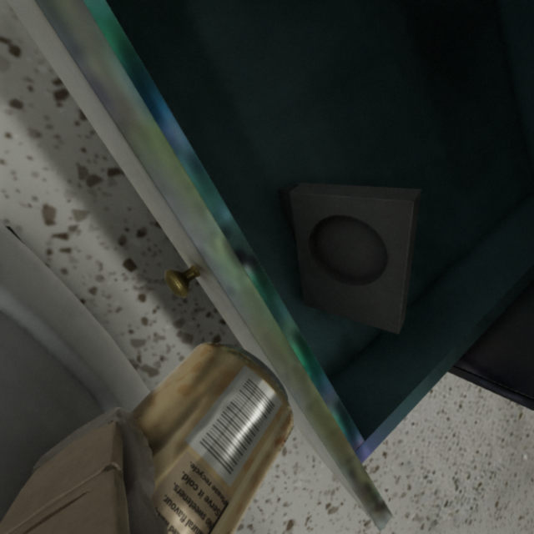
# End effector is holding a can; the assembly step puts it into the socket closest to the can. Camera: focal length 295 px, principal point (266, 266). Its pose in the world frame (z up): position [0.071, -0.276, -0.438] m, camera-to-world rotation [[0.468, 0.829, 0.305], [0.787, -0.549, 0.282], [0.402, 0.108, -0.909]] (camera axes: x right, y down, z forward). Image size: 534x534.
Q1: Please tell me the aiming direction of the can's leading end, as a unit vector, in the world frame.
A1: [0.01, 0.91, -0.41]
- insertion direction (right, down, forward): [0.55, -0.54, 0.63]

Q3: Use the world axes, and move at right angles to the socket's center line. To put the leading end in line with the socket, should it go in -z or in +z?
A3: -z
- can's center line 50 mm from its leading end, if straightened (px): (184, 463)
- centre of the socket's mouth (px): (345, 252)

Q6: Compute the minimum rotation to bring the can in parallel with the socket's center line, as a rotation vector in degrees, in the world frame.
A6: [0, 0, 0]
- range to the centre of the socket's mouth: 26.4 cm
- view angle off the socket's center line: 39°
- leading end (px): (250, 376)
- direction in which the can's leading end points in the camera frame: [0.56, -0.54, 0.63]

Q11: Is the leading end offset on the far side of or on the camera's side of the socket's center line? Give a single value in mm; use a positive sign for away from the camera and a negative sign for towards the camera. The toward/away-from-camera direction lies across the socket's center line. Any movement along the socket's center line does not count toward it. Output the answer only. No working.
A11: -4.3

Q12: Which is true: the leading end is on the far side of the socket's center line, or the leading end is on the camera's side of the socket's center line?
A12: camera's side

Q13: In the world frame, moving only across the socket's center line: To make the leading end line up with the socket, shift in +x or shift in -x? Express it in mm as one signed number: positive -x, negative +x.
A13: -3.2
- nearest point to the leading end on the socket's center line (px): (250, 379)
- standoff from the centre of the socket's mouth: 139.8 mm

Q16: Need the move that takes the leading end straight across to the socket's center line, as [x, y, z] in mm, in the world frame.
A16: [3.2, -1.2, -2.7]
